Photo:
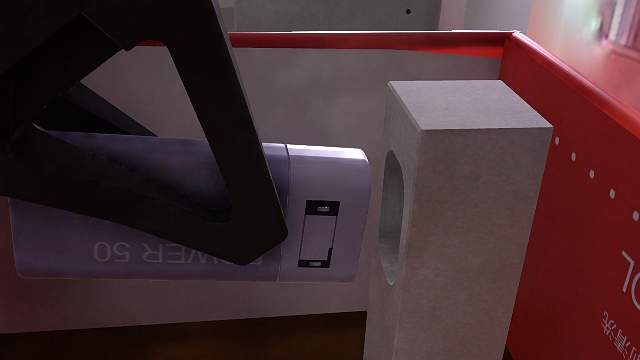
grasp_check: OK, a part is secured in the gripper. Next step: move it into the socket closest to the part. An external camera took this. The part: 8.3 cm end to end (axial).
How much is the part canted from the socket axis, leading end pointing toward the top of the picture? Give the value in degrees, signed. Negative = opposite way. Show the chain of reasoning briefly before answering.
Leading end at [356, 216]
50 mm back along its center line: [162, 209]
If it were straight, that would be at [163, 223]
The difference has a component of 13.9 px toward the top of the picture
At about 3.96 px/mm, that's 13.9 / 3.96 = 3.5 mm
Its tail end leans asin(3.5 / 50) = 4° that way, so its leading end points toward the bottom of the picture
Answer: -4

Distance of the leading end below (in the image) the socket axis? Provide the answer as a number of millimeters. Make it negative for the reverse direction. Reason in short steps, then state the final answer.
Leading end at [356, 216], socket at [390, 218]
Gap along the axis ≈ 10.6 mm
Pushed straight in, it lands at [395, 215]
Its miss has a component of 2.8 px toward the top of the picture
Scale that way ≈ 3.69 px/mm
Offset = 2.8 / 3.69 = 0.8 mm
Answer: -0.8

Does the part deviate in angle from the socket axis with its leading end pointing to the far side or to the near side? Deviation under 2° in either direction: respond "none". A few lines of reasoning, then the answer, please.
If it were straight, the part would be seen about 79° from end-on
It's seen about 76° from end-on
Its tail end leans 79 - 76 = 3° to the near side, so its leading end points to the far side
Answer: Far side

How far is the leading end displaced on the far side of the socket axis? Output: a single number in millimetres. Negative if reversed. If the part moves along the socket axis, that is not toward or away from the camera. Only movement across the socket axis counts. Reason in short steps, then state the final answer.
Leading end at [356, 216], socket at [390, 218]
Gap along the axis ≈ 10.6 mm
Pushed straight in, it lands at [395, 215]
Its miss has a component of 5.5 px to the near side
Scale that way ≈ 0.88 px/mm
Offset = 5.5 / 0.88 = 6.2 mm
Answer: -6.2
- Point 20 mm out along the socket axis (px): [318, 221]
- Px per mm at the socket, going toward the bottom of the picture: 3.6
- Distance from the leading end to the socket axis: 6.3 mm
